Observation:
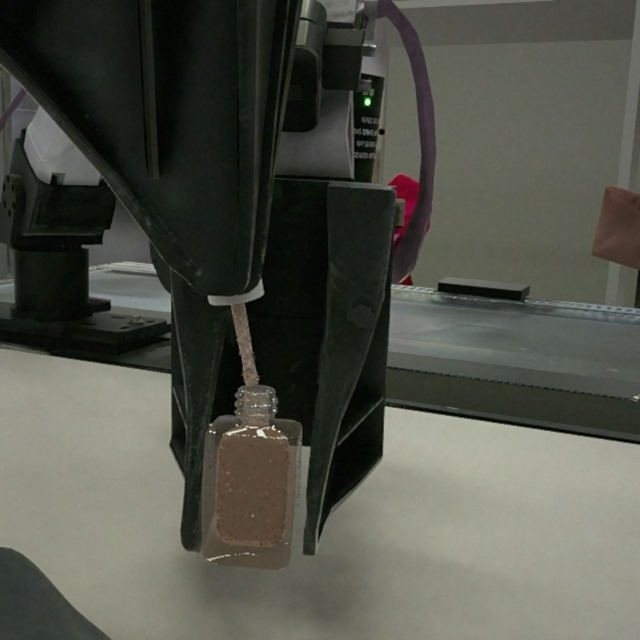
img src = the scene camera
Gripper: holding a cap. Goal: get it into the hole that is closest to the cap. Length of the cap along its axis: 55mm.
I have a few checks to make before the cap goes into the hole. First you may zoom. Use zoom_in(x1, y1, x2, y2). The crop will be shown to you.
zoom_in(180, 290, 340, 450)
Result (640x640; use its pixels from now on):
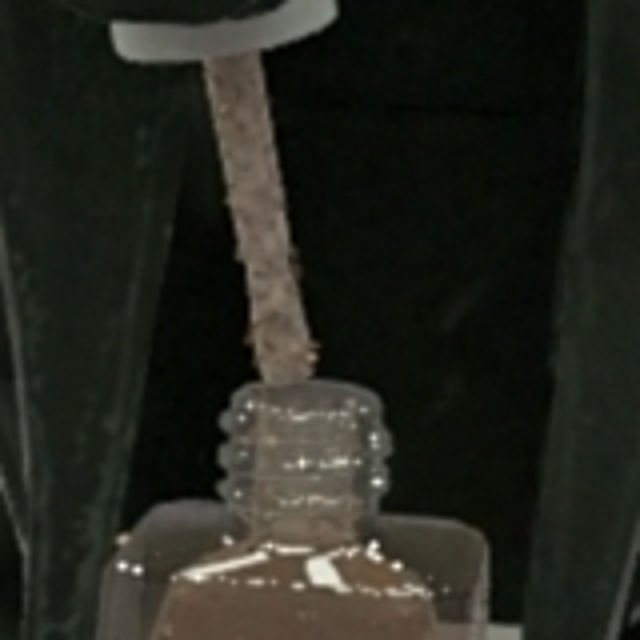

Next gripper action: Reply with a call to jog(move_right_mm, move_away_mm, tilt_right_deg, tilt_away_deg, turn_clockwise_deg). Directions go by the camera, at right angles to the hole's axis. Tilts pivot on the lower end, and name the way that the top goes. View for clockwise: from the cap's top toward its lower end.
jog(0.9, 5.2, 11, 4, 0)

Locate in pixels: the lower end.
(293, 384)

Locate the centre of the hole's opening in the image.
(306, 398)

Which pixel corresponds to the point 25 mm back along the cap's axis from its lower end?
(231, 31)

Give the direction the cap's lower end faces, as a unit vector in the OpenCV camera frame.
[0.14, 0.96, 0.25]

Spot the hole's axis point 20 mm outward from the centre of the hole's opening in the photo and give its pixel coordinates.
(312, 118)

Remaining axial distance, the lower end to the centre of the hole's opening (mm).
2 mm

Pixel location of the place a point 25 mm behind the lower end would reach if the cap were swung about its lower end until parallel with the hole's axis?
(301, 22)

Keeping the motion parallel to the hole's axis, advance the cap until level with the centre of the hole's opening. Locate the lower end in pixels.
(292, 418)
